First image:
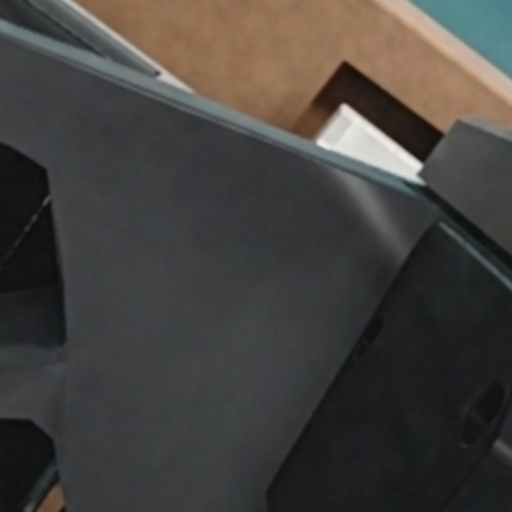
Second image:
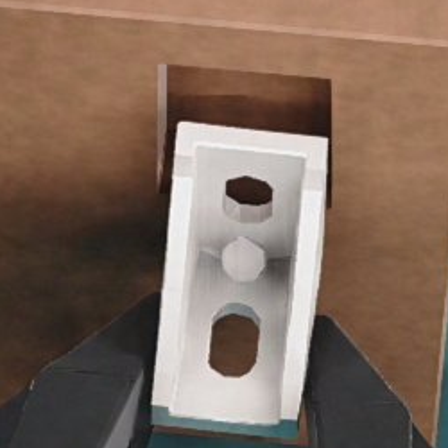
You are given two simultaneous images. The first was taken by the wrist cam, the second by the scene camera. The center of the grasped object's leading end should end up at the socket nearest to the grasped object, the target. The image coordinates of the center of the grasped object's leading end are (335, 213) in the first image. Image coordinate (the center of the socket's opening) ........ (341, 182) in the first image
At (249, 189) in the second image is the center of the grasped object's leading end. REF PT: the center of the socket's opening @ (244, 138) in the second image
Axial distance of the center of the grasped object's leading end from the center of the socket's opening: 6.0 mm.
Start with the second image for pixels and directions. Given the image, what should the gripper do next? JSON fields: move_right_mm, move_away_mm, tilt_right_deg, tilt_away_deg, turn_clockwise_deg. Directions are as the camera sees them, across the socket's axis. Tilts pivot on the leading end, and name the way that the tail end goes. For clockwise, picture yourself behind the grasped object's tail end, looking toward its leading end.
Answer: {"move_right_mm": -1.5, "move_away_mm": -2.6, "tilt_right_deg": 0, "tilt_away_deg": 1, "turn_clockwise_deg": -2}
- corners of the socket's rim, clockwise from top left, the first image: (340, 56), (464, 148), (343, 297), (223, 215)
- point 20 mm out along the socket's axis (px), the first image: (332, 228)
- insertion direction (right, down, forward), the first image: [0.04, -0.42, 0.91]
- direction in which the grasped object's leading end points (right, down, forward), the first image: [0.03, -0.40, 0.92]
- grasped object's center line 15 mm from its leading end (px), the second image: (236, 289)
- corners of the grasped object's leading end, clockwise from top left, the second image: (173, 120), (332, 137), (321, 255), (171, 239)
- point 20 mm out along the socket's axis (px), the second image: (227, 272)
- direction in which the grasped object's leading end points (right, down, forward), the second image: [0.10, -0.83, 0.56]
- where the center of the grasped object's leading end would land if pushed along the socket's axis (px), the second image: (254, 150)
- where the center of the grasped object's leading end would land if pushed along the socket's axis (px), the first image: (338, 200)
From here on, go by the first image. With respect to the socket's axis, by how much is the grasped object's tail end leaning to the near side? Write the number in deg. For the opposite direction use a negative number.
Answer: +1
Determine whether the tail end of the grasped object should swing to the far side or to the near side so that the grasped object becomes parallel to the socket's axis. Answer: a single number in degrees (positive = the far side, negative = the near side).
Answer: +1
